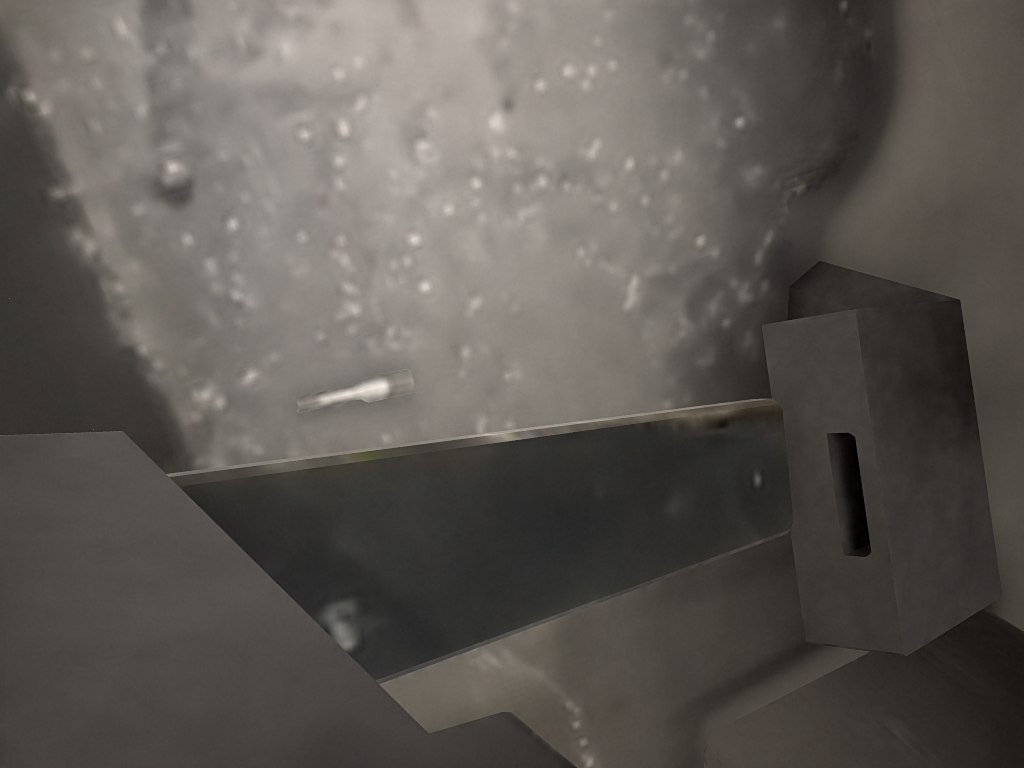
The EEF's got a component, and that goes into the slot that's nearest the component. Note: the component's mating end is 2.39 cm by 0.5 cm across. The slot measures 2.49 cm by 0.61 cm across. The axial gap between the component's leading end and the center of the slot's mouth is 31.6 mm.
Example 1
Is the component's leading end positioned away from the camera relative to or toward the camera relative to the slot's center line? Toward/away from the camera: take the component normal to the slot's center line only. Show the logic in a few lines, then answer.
Leading end at (778, 462), slot at (849, 494)
Gap along the axis ≈ 31.6 mm
Pushed straight in, it lands at (870, 437)
Its miss has a component of 40.0 px toward the camera
Scale that way ≈ 4.64 px/mm
Offset = 40.0 / 4.64 = 8.6 mm
=> Toward
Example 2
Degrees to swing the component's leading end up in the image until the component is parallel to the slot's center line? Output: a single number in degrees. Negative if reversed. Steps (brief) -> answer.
Leading end at (778, 462)
50 mm back along its center line: (571, 516)
If it were straight, that would be at (571, 519)
The difference has a component of 3.4 px up in the image
At about 7.46 px/mm, that's 3.4 / 7.46 = 0.5 mm
Its back end leans asin(0.5 / 50) = 1° that way, so its leading end points down in the image
=> 1
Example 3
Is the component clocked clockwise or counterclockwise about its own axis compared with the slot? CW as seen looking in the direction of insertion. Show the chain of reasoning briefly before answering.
Across its leading end, its midline runs from (771, 398) to (785, 527)
Matched to the slot, that would run from (769, 398) to (787, 527)
So it's rolled about 2° clockwise
=> Clockwise
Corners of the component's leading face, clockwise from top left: (759, 399), (784, 397), (798, 528), (772, 526)
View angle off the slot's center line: 31°
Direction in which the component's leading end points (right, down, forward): [0.75, -0.09, 0.65]
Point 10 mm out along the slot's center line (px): (822, 503)
